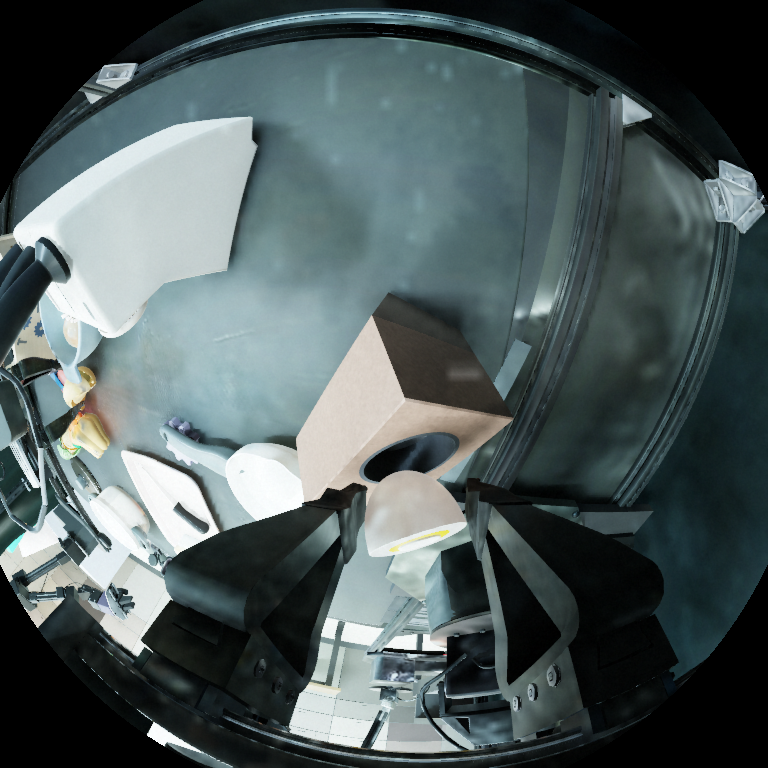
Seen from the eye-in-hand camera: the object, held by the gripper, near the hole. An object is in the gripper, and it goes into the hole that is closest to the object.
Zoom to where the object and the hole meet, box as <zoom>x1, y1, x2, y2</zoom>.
<zoom>340, 390, 550, 600</zoom>
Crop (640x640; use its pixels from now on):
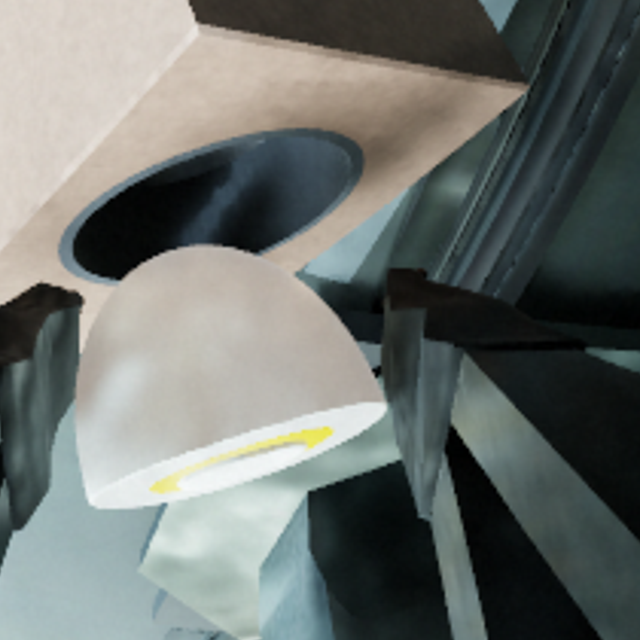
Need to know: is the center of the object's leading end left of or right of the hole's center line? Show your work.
Leading end at [172, 258], hole at [215, 217]
Gap along the axis ≈ 3.6 mm
Pushed straight in, it lands at [165, 235]
Its miss has a component of 53.2 px left
Scale that way ≈ 7.48 px/mm
Offset = 53.2 / 7.48 = 7.1 mm
=> Left
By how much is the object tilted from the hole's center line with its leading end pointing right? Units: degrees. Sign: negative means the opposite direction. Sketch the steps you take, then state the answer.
Leading end at [172, 258]
20 mm back along its center line: [218, 397]
If it were straight, that would be at [217, 398]
The difference has a component of 1.4 px right
At about 8.13 px/mm, that's 1.4 / 8.13 = 0.2 mm
Its rear end leans asin(0.2 / 20) = 1° that way, so its leading end points left
=> -1
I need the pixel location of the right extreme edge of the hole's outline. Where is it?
[352, 169]
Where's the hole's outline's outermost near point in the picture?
[199, 154]
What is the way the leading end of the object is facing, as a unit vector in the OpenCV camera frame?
[-0.26, -0.72, 0.64]
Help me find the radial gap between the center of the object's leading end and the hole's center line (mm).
7.1 mm
